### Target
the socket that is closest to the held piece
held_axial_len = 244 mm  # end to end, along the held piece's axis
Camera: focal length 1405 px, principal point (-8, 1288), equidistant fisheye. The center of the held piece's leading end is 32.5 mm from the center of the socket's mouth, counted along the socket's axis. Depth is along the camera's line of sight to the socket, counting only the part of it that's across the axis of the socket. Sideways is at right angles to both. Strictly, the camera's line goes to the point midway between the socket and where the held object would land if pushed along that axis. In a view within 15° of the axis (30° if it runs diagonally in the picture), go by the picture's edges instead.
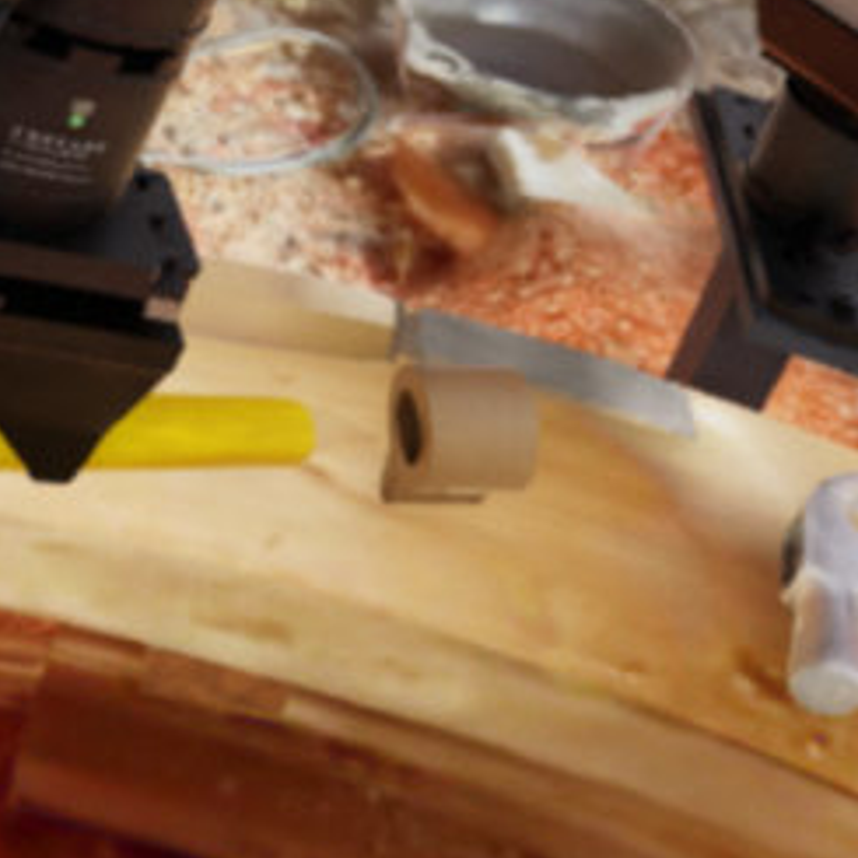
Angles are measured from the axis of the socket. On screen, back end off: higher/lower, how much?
Higher, 3°
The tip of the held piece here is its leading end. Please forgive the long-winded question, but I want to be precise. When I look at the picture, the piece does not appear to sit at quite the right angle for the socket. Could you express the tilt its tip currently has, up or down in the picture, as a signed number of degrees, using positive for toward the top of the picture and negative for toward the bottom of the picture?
-3°
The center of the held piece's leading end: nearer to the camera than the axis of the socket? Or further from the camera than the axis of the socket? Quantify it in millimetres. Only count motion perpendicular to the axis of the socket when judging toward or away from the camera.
Can't tell exactly from this view: somewhere between 10.0 mm nearer and 5.0 mm further. A closer look or another angle would help.
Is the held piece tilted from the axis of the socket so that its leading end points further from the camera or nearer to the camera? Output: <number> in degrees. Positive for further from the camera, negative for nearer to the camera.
3
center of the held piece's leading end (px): (310, 433)
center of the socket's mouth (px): (408, 427)
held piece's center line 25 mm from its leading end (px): (235, 431)
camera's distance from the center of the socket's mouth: 48.5 cm
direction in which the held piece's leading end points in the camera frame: [0.99, -0.11, 0.06]
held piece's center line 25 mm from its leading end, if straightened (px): (234, 435)
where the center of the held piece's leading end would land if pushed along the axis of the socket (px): (407, 432)
